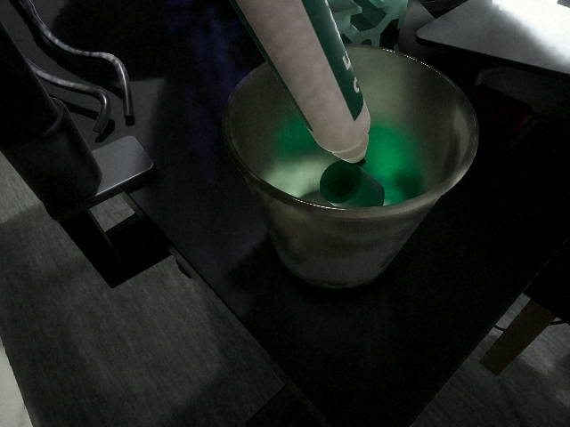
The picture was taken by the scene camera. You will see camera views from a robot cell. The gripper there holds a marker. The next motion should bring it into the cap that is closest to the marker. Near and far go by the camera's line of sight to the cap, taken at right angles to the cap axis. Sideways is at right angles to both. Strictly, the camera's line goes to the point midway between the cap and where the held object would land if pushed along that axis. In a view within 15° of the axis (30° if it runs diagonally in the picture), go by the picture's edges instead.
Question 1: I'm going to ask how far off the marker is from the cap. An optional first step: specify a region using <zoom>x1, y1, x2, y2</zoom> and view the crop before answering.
<zoom>300, 90, 450, 240</zoom>
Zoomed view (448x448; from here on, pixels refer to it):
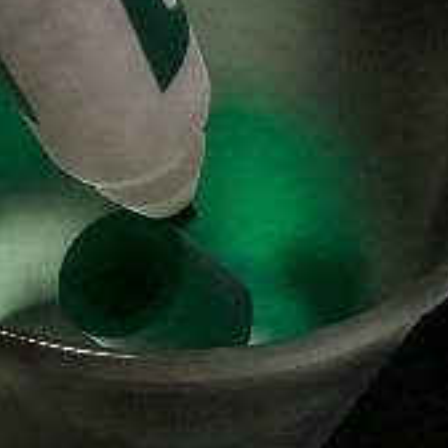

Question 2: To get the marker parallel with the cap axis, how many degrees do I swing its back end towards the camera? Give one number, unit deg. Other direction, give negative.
-3

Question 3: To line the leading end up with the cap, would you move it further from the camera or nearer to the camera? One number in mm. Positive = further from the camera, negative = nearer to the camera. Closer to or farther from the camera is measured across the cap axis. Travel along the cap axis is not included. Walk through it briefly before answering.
Leading end at [174, 216], cap at [118, 272]
Gap along the axis ≈ 6.1 mm
Pushed straight in, it lands at [195, 237]
Its miss has a component of 33.3 px nearer to the camera
Scale that way ≈ 7.22 px/mm
Offset = 33.3 / 7.22 = 4.6 mm
Final answer: 4.6

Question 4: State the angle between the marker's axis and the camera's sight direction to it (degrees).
33°

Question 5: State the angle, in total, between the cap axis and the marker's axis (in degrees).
11°
